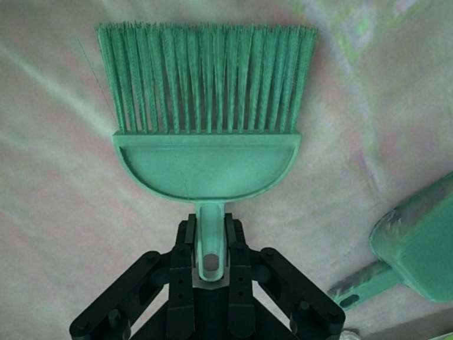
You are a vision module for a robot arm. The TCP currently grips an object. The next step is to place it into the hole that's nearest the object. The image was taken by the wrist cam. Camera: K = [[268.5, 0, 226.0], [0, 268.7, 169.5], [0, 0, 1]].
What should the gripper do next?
Move the object 5 mm away from the camera. Then push it straight in.
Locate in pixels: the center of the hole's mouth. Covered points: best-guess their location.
(211, 274)
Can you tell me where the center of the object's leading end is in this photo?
(211, 277)
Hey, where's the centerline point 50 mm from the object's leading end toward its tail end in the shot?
(210, 232)
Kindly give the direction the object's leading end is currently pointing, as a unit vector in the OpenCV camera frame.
[-0.01, 0.90, 0.44]
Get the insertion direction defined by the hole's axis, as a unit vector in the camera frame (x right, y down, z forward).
[0.01, 0.89, 0.46]
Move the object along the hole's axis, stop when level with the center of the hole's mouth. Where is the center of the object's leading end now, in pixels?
(211, 279)
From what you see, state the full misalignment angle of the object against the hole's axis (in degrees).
1.6°
